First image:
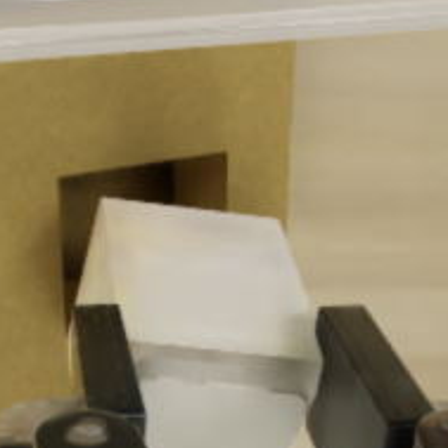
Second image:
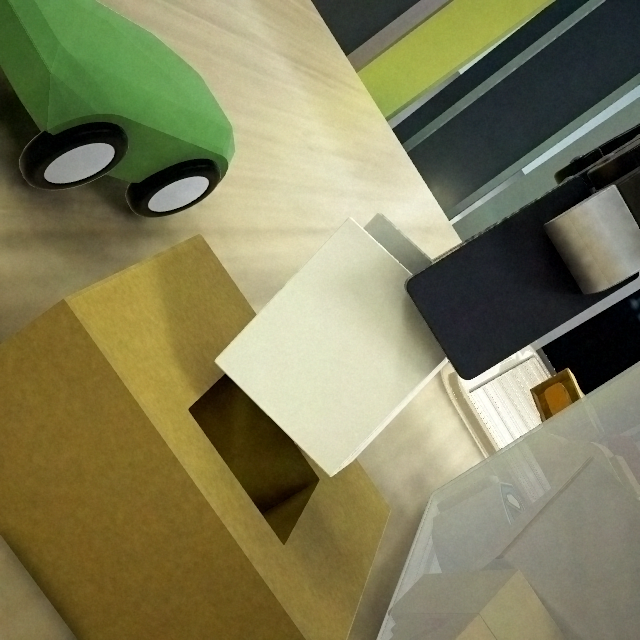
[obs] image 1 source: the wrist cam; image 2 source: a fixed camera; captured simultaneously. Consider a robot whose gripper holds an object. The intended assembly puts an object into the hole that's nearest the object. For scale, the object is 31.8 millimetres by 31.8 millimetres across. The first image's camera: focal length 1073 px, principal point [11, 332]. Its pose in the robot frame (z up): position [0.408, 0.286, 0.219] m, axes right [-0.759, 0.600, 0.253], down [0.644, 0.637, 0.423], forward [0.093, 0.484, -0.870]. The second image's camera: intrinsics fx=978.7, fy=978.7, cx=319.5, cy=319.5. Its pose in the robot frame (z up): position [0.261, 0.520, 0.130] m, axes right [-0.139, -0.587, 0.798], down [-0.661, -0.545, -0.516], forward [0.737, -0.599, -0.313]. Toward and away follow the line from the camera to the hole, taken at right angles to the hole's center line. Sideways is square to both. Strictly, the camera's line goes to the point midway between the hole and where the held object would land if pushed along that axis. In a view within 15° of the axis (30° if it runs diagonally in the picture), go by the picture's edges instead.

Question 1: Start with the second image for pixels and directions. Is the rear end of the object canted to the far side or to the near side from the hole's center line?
Far side

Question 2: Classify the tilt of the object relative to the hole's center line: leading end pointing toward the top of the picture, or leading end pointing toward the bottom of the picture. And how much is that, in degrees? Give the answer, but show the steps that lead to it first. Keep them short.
Leading end at [286, 415]
30 mm back along its center line: [386, 309]
If it were straight, that would be at [406, 341]
The difference has a component of 38.2 px toward the top of the picture
At about 4.98 px/mm, that's 38.2 / 4.98 = 7.7 mm
Its rear end leans asin(7.7 / 30) = 15° that way, so its leading end points toward the bottom of the picture
Answer: Down, 15 deg

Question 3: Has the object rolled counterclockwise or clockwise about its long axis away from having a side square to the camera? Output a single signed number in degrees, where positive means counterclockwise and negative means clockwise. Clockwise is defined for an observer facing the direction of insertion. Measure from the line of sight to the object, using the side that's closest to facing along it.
-6

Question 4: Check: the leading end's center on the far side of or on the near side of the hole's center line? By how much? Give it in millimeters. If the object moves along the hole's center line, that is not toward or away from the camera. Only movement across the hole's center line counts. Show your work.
The second image: leading end at [286, 415], hole at [259, 447]
The first image: leading end at [168, 279], hole at [145, 247]
Let g be the gap along the axis, d the offset away from the second image's camera, and s the offset downward in the second image
s ≈ -2.7 mm
In the second image it looks 8.2 mm out along the axis: 0.91 g + 0.42 d = 8.2
In the first image it looks 7.2 mm out along the axis: 0.51 g - 0.66 d - 0.56 s = 7.2
Solving: g = 9.6 mm, d = -1.2 mm
Answer: Near side, 1.2 mm

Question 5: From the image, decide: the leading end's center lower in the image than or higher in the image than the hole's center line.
Higher

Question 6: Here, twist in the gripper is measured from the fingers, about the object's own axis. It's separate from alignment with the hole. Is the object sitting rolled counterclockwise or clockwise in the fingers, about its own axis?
Clockwise

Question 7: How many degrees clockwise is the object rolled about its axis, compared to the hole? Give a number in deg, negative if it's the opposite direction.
+11
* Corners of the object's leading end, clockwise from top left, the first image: [100, 196], [279, 218], [229, 354], [67, 336]
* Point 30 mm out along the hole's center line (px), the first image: [211, 311]
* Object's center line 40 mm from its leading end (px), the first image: [199, 435]
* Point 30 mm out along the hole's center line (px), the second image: [375, 376]
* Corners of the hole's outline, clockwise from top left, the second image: [187, 409], [237, 361], [319, 479], [284, 545]
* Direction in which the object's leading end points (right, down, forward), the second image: [-0.68, 0.73, 0.07]
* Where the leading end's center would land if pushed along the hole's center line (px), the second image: [250, 437]
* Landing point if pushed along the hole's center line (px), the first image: [149, 260]

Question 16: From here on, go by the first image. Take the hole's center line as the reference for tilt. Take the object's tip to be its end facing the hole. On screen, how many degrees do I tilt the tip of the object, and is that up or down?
20°, down

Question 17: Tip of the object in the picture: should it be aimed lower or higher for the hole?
lower

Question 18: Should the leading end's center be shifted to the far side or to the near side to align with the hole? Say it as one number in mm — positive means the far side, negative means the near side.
-2.7

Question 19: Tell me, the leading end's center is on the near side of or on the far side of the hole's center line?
Far side
